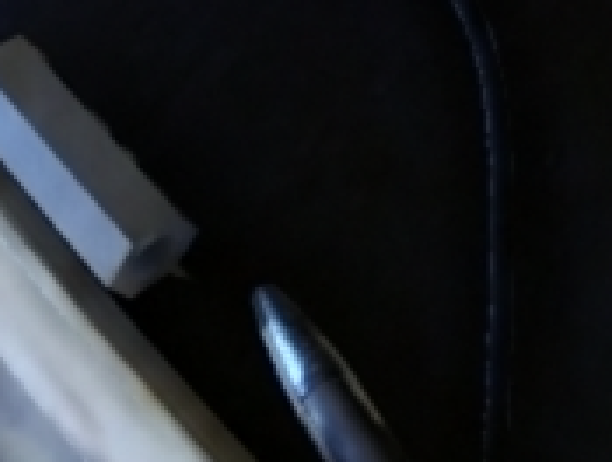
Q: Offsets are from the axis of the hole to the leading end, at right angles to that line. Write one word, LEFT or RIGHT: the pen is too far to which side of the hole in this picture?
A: RIGHT
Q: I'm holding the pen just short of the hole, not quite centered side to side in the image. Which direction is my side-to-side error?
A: Rightward.
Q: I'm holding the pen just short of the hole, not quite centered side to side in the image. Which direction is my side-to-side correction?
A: Leftward.
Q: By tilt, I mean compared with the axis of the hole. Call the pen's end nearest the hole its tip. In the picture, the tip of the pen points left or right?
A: right
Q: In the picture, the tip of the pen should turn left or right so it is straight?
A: left
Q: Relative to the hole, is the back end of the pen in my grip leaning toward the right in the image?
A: No
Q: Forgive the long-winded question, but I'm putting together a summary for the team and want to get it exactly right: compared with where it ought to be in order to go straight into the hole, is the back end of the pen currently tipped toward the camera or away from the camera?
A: Toward
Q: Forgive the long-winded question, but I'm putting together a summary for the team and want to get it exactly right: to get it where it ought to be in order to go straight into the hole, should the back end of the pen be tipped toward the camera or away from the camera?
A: Away
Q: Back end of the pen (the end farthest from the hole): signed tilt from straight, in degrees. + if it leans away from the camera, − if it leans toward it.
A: -21°
